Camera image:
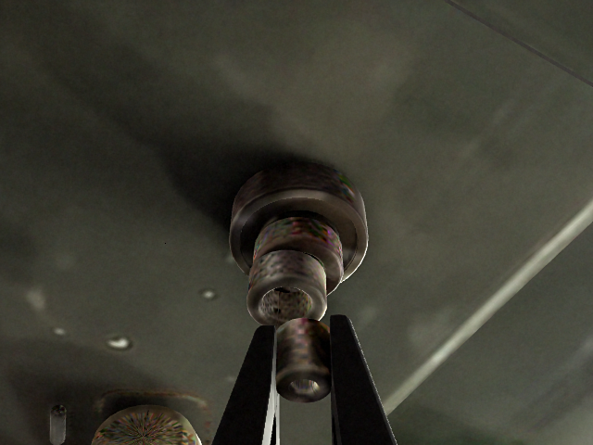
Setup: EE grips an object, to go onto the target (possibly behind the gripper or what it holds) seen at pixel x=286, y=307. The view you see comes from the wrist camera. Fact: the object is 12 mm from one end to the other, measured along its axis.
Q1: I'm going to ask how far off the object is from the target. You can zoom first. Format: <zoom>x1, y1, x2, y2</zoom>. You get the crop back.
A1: <zoom>200, 200, 410, 410</zoom>
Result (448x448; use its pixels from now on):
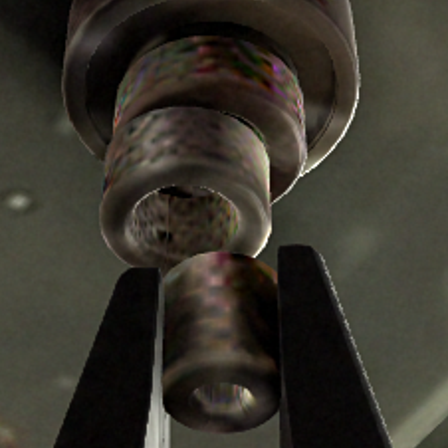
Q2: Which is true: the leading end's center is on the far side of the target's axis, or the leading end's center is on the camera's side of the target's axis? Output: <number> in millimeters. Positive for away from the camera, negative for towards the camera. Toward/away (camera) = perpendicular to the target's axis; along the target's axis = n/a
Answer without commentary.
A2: 2.3
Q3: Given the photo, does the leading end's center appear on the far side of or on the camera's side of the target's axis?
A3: Far side
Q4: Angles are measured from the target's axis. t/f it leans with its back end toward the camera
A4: false
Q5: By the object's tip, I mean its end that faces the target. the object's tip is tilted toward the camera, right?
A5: yes
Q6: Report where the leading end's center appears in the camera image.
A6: (222, 285)
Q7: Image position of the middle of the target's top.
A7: (185, 229)
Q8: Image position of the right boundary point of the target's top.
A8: (272, 229)
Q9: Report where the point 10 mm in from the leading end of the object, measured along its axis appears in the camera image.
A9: (222, 379)
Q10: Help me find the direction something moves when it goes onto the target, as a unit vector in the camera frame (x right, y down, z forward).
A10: [0.00, -0.63, 0.77]
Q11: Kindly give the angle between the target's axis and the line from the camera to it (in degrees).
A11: 46
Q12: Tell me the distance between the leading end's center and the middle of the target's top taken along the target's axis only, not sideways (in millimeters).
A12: 4.7
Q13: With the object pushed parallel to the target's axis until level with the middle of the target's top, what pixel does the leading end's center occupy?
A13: (221, 246)
